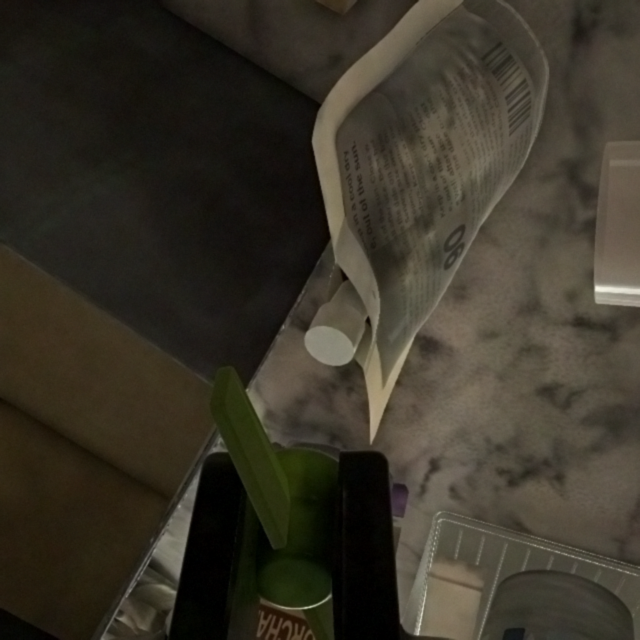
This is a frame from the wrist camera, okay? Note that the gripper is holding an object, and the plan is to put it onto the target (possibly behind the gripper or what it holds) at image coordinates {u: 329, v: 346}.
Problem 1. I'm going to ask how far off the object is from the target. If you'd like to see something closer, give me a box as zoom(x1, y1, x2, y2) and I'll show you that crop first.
zoom(150, 280, 510, 640)
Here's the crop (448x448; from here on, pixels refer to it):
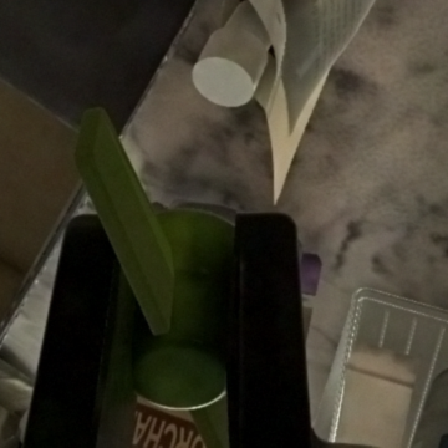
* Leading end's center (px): (186, 248)
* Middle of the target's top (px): (222, 82)
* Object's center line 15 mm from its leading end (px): (179, 340)
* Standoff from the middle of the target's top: 26.9 mm
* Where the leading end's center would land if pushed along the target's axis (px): (249, 111)
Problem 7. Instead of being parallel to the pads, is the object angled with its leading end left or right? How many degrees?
0.4° right
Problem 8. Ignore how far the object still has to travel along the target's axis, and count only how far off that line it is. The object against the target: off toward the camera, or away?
away
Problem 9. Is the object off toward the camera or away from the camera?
away from the camera
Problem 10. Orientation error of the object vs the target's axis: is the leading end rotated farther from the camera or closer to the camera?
Farther
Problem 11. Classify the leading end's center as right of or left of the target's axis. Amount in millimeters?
5.4 mm right
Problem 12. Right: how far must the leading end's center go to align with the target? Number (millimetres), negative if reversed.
-5.4
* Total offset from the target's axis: 6.3 mm
